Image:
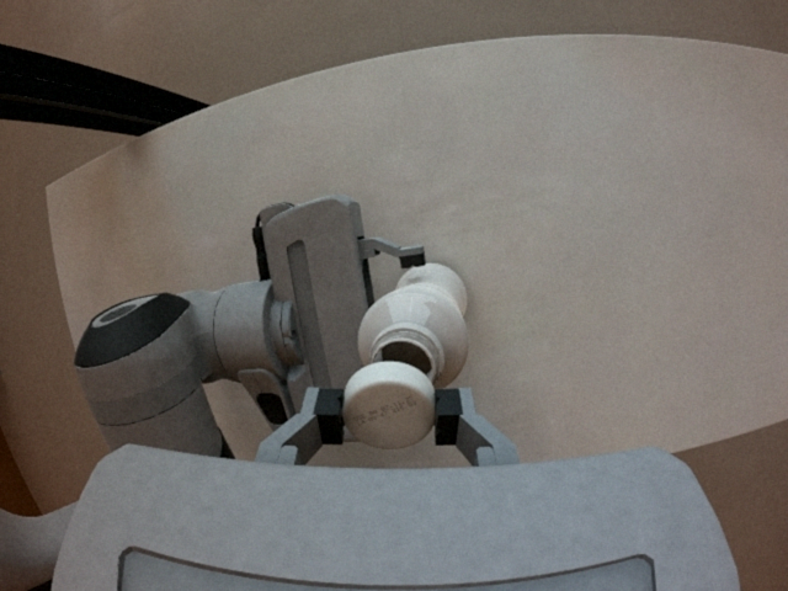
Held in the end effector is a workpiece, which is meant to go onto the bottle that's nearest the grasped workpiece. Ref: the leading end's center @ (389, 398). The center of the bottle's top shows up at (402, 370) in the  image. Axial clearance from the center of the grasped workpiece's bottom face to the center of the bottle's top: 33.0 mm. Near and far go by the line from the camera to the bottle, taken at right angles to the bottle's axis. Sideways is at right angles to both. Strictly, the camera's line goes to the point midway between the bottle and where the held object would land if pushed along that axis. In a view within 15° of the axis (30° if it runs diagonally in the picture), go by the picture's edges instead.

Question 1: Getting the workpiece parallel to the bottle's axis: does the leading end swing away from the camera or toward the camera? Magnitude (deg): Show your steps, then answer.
Leading end at (389, 398)
10 mm back along its center line: (389, 413)
If it were straight, that would be at (385, 409)
The difference has a component of 3.0 px away from the camera
At about 2.12 px/mm, that's 3.0 / 2.12 = 1.4 mm
Its back end leans asin(1.4 / 10) = 8° that way, so its leading end points toward the camera
Answer: Away, 8°

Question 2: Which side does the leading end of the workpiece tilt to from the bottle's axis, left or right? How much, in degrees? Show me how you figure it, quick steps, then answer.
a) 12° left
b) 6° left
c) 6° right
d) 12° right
Leading end at (389, 398)
10 mm back along its center line: (389, 413)
If it were straight, that would be at (385, 409)
The difference has a component of 5.3 px right
At about 2.47 px/mm, that's 5.3 / 2.47 = 2.1 mm
Its back end leans asin(2.1 / 10) = 12° that way, so its leading end points left
Answer: a
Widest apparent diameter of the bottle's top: 66 px
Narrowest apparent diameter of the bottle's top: 60 px
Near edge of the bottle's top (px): (414, 341)
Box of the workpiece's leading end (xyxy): [344, 360, 435, 431]
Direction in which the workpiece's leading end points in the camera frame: [0.01, -0.40, 0.92]
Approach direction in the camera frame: [0.17, -0.20, 0.96]
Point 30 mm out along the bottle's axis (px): (391, 396)
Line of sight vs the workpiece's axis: 38°
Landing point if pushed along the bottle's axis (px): (401, 369)
